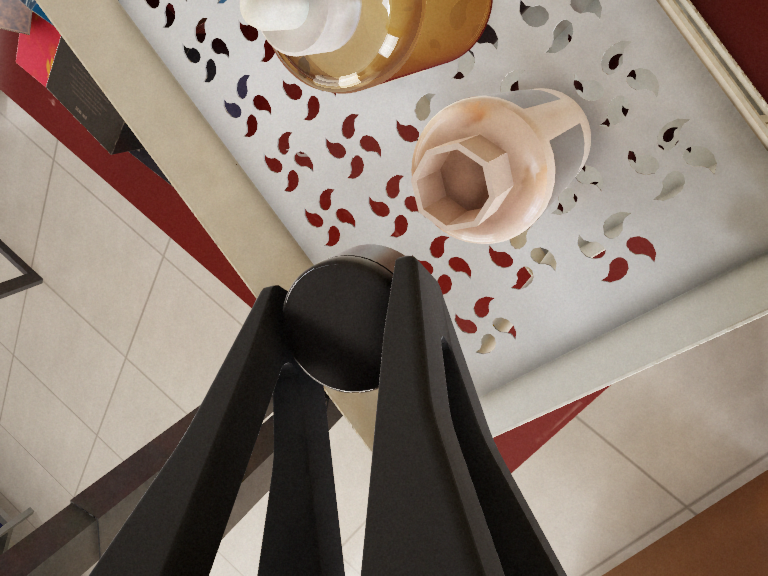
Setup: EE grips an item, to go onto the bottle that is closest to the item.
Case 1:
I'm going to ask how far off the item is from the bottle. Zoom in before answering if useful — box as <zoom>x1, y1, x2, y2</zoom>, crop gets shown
<zoom>270, 80, 610, 420</zoom>
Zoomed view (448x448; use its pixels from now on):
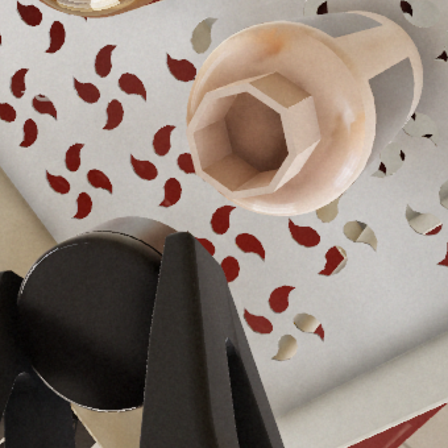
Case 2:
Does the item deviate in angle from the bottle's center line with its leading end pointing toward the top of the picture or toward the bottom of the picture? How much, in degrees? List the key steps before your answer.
Leading end at x=137, y=295
10 mm back along its center line: x=115, y=313
If it were straight, that would be at x=107, y=320
The difference has a component of 7.8 px toward the top of the picture
At about 5.9 px/mm, that's 7.8 / 5.9 = 1.3 mm
Its tail end leans asin(1.3 / 10) = 7° that way, so its leading end points toward the bottom of the picture
Answer: 7° down
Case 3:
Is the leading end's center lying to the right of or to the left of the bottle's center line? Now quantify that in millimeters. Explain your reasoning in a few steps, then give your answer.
Leading end at x=137, y=295, bottle at x=239, y=143
Gap along the axis ≈ 30.0 mm
Pushed straight on, it lands at x=207, y=238
Its miss has a component of 28.4 px left
Scale that way ≈ 4.99 px/mm
Offset = 28.4 / 4.99 = 5.7 mm
Answer: 5.7 mm left
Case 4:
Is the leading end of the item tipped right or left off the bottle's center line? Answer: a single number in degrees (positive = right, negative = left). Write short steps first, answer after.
Leading end at x=137, y=295
10 mm back along its center line: x=115, y=313
If it were straight, that would be at x=107, y=320
The difference has a component of 7.7 px right
At about 5.88 px/mm, that's 7.7 / 5.88 = 1.3 mm
Its tail end leans asin(1.3 / 10) = 7° that way, so its leading end points left
Answer: -7
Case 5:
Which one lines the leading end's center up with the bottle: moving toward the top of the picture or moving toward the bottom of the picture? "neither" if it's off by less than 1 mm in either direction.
up
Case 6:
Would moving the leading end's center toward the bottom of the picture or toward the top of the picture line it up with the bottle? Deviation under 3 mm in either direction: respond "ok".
up
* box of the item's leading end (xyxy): [63, 216, 215, 371]
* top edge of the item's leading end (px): x=140, y=216
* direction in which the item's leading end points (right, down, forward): [0.32, -0.24, 0.92]
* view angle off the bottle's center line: 24°
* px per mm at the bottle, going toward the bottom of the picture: 5.4
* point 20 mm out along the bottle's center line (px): x=195, y=169
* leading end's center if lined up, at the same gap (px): x=169, y=185
